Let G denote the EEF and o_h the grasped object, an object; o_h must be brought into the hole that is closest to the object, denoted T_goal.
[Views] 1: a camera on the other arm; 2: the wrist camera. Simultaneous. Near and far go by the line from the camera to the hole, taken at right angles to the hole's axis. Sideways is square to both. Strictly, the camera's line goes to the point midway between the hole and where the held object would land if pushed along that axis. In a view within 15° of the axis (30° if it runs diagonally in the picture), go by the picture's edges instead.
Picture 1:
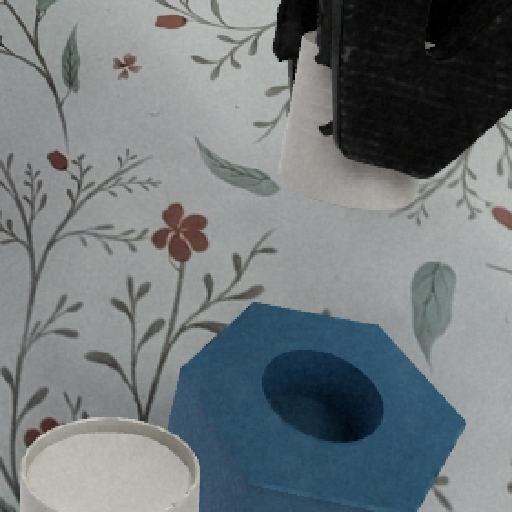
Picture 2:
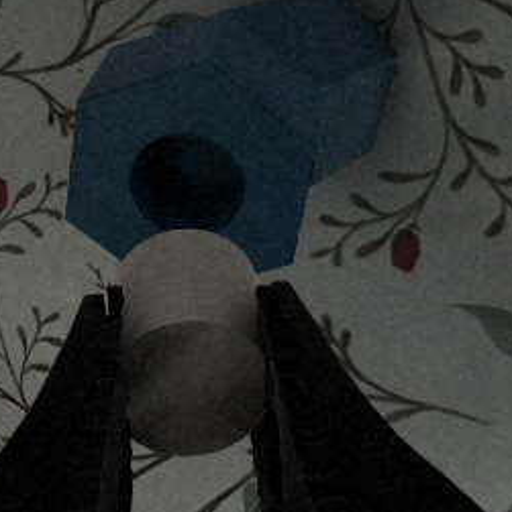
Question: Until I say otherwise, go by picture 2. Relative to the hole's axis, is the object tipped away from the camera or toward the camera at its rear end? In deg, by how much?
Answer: Toward, 4°
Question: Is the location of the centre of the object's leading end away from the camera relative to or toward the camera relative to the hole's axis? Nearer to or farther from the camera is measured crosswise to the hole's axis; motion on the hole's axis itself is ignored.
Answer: Toward
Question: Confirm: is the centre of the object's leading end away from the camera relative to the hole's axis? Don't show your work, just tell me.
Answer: No
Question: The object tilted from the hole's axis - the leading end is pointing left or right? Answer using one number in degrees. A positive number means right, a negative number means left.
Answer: -10
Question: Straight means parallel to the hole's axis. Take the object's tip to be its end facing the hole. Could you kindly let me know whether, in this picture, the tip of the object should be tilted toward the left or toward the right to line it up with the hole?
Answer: The tip should be tilted toward the right.
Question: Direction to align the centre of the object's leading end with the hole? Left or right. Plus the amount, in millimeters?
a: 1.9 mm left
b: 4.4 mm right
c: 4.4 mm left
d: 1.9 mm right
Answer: c
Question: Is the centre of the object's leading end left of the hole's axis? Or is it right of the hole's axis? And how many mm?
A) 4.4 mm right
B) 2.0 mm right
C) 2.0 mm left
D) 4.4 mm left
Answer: A
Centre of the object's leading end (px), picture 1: (345, 183)
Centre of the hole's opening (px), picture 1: (322, 393)
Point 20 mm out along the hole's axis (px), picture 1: (355, 305)
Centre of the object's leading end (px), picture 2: (185, 290)
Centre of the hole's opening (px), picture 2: (186, 185)
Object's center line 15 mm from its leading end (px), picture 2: (188, 361)
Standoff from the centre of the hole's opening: 38.2 mm
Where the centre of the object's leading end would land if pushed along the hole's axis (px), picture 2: (220, 160)
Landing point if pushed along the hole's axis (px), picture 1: (285, 365)
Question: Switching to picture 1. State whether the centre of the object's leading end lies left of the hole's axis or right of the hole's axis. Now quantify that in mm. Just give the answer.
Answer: Left, 7.4 mm
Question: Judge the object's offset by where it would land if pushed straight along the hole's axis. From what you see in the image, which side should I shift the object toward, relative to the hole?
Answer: The right
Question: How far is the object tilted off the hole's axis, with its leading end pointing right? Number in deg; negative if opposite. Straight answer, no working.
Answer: 6
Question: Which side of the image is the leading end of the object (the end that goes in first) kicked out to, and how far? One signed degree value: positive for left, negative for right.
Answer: -6°
